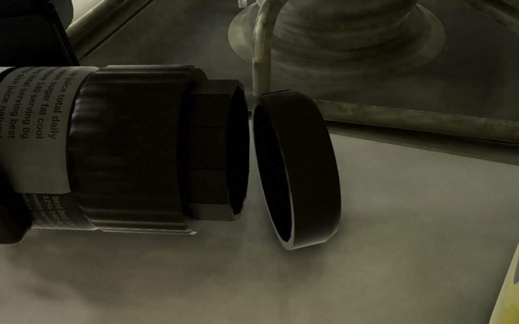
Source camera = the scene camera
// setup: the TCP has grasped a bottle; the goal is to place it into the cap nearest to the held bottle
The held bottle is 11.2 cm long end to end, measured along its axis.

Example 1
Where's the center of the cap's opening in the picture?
(271,173)

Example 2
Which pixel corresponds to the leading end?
(239,150)

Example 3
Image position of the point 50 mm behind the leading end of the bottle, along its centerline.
(53,148)

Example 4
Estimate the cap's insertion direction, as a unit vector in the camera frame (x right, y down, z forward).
[0.97, -0.20, 0.17]

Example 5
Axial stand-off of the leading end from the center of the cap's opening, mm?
8 mm

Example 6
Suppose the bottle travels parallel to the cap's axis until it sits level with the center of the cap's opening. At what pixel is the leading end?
(269,144)

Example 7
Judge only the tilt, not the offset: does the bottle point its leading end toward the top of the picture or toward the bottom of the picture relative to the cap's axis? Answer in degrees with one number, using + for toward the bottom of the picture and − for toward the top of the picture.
+12.5

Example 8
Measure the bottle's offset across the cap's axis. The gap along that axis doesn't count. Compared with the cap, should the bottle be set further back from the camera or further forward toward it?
Further back

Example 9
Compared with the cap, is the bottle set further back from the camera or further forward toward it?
Further forward

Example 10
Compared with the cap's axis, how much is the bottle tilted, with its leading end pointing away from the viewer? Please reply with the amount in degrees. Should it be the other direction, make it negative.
-17.6

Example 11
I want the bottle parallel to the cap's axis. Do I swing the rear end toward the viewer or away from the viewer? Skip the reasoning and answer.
Toward
